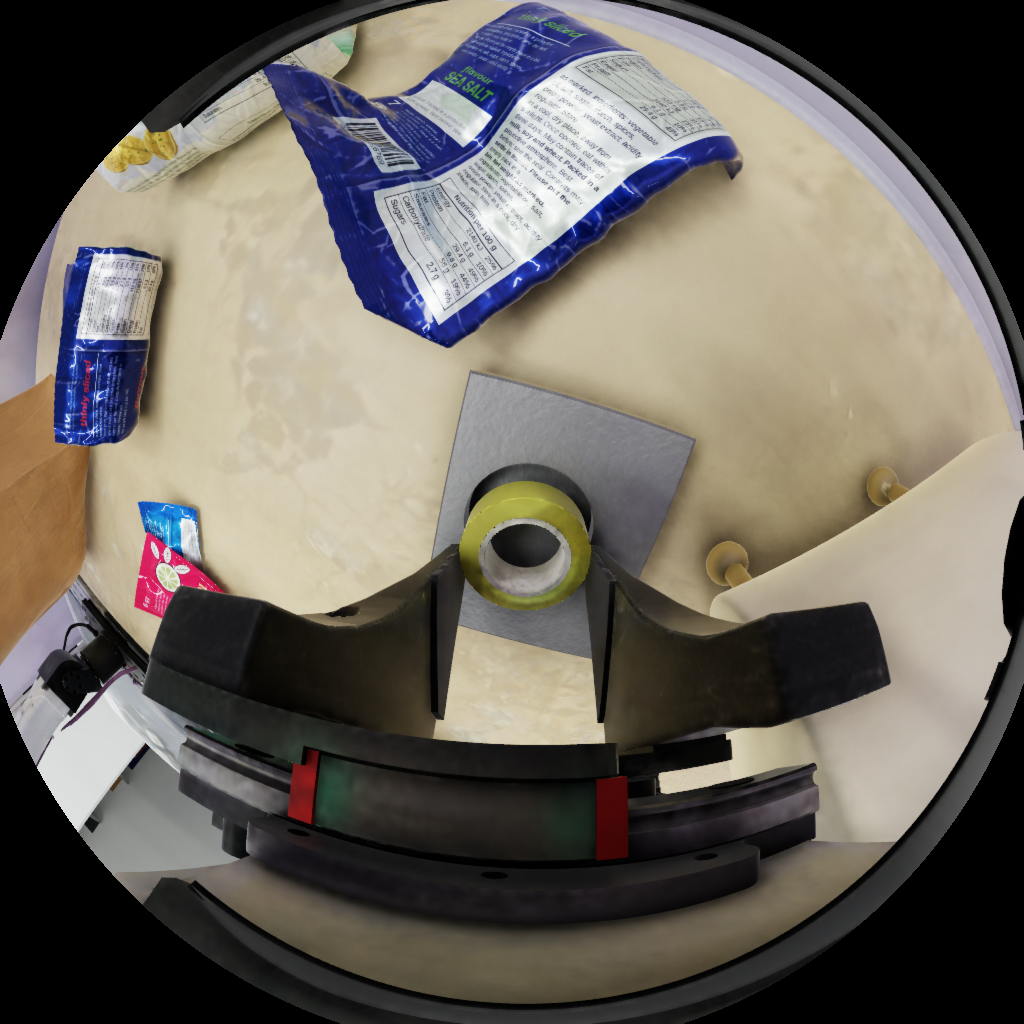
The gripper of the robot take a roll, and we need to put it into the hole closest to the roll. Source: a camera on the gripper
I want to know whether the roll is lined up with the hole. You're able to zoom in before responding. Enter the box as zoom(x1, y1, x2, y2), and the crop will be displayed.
zoom(410, 420, 650, 660)
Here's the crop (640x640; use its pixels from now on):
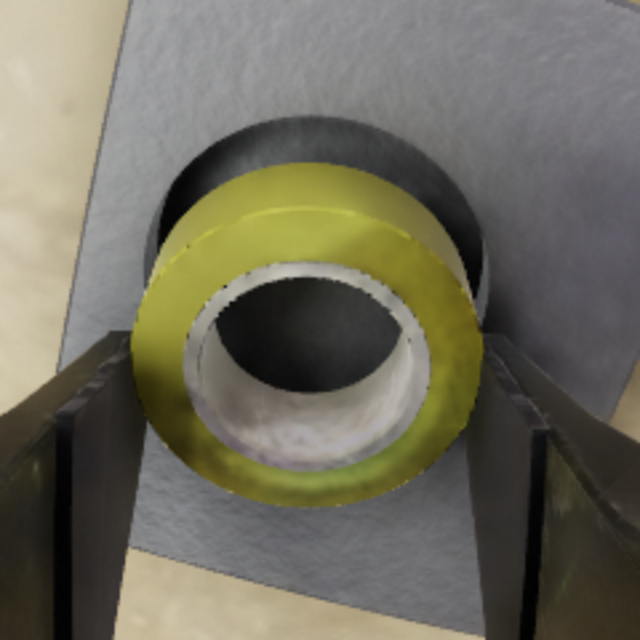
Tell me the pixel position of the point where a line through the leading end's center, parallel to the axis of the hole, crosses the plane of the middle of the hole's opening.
(310, 305)
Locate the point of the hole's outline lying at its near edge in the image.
(342, 118)
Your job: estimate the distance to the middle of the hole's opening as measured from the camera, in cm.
15.1 cm
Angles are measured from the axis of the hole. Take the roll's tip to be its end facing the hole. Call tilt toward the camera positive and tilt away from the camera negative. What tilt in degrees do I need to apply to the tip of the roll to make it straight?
-3°
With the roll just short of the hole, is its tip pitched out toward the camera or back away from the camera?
Out toward the camera
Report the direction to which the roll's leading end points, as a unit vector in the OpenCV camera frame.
[0.05, -0.42, 0.91]
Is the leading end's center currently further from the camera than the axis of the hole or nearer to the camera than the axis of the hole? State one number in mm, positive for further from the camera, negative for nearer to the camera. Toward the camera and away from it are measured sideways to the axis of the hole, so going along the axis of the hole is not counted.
3.4
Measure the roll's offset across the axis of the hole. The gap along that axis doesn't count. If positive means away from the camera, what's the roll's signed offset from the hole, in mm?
+3.4 mm
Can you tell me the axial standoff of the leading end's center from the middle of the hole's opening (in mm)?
2.7 mm
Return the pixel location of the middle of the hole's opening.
(314, 285)
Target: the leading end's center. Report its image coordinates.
(309, 313)
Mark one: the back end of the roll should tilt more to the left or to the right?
left
